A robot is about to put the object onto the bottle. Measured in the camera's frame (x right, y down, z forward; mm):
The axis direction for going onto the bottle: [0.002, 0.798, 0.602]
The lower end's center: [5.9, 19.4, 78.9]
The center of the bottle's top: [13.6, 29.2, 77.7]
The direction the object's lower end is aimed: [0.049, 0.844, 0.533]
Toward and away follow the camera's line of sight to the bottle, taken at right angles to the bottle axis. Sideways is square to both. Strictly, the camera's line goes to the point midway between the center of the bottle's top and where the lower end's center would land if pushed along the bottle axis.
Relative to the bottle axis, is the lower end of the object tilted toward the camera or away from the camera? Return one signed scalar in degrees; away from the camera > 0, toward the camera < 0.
-4
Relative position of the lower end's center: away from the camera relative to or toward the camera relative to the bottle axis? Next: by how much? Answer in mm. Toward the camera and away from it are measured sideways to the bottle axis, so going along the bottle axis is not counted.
away, 5 mm
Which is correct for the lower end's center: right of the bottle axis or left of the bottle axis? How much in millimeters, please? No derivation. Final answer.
left, 9 mm
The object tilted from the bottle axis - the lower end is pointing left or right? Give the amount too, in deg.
right, 4 degrees
